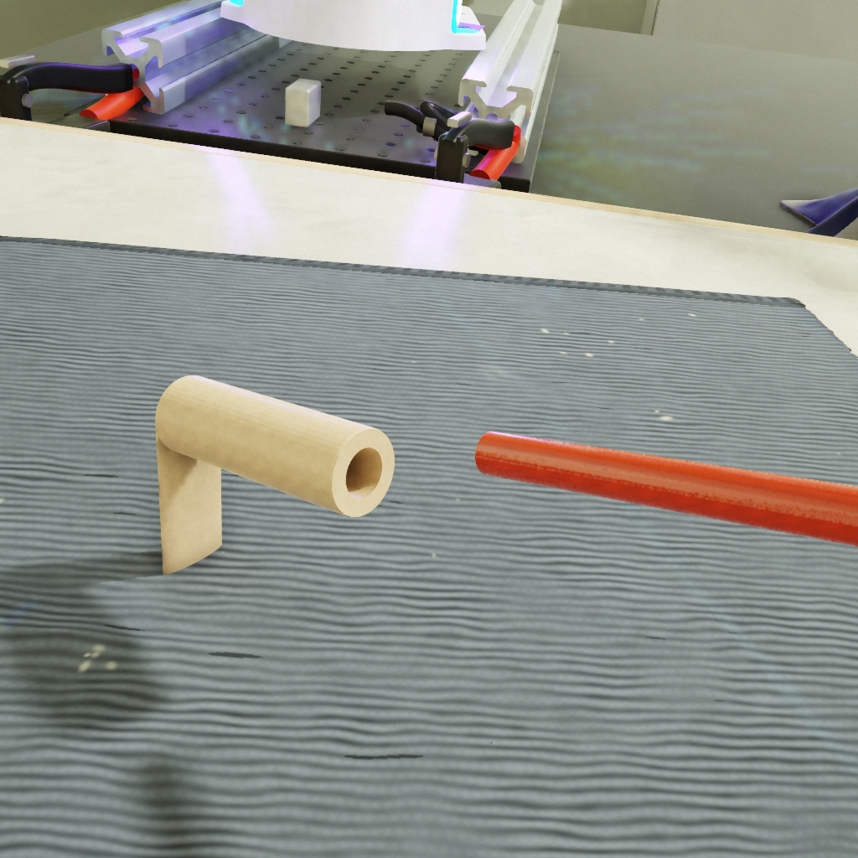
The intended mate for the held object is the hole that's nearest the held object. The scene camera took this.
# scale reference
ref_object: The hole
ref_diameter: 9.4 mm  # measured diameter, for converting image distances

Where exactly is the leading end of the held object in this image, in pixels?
(489, 453)

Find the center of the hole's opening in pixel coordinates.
(364, 473)

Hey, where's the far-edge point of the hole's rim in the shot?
(380, 477)

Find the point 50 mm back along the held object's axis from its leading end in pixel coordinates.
(775, 502)

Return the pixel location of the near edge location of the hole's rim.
(347, 468)

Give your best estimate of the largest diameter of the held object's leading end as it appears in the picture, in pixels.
44 px

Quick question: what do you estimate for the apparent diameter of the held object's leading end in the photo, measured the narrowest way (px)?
29 px

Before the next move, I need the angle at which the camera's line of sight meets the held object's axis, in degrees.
50°

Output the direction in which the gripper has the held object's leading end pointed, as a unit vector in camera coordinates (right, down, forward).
[-0.71, -0.11, 0.70]

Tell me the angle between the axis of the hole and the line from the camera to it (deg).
50°

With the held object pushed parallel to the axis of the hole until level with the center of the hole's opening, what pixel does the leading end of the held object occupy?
(392, 425)

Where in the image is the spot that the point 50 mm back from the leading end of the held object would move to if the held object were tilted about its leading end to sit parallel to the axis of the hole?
(784, 538)

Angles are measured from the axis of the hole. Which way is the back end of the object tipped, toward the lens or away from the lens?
Toward the lens

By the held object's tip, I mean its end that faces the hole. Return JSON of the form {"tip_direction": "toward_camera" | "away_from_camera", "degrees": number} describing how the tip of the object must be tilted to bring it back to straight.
{"tip_direction": "toward_camera", "degrees": 7}

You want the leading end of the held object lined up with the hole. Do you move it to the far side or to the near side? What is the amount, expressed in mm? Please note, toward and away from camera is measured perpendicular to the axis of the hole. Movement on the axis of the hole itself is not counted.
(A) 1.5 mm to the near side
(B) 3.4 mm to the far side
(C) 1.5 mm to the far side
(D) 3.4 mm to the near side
D

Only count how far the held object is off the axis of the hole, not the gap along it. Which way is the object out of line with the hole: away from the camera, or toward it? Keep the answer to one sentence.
It is out of line away from the camera.

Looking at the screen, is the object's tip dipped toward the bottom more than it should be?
Yes

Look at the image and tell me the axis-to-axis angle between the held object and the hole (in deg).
9°
